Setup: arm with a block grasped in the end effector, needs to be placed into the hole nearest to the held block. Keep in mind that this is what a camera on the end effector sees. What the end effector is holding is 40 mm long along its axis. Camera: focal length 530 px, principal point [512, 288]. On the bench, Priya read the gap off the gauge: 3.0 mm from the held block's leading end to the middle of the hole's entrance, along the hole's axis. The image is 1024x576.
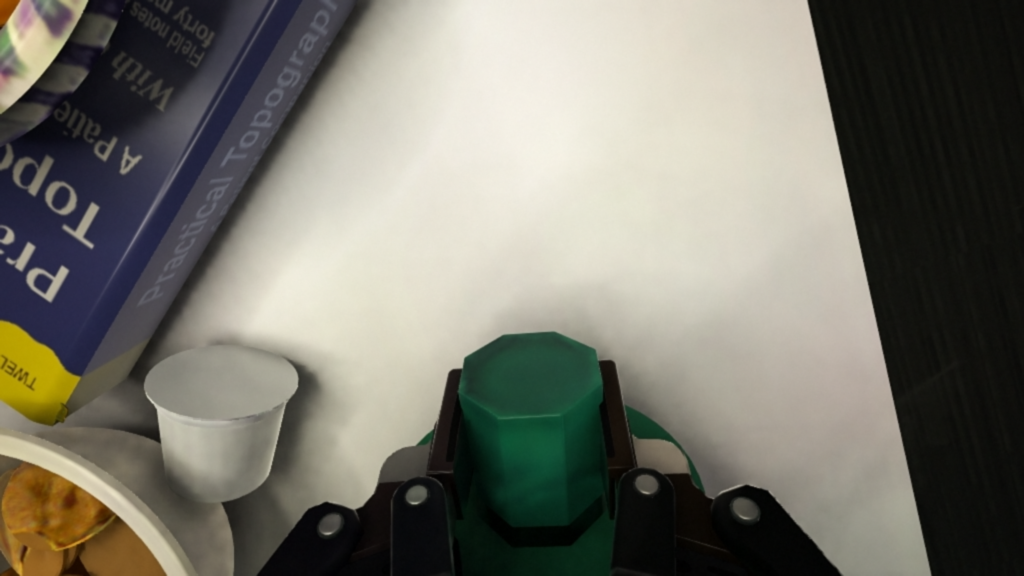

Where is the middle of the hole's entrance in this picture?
[539, 489]

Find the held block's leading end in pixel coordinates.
[539, 474]

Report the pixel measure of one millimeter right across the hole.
3.3

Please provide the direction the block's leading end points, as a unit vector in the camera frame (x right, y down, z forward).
[0.10, 0.89, 0.45]

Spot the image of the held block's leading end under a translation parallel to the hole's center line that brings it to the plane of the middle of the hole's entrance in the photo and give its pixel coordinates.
[540, 481]

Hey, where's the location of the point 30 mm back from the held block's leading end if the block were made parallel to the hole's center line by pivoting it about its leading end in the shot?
[530, 396]

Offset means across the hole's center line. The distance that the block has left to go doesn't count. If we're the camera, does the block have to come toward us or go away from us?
toward us

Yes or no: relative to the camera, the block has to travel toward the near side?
Yes

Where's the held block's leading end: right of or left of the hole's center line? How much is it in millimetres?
0 mm
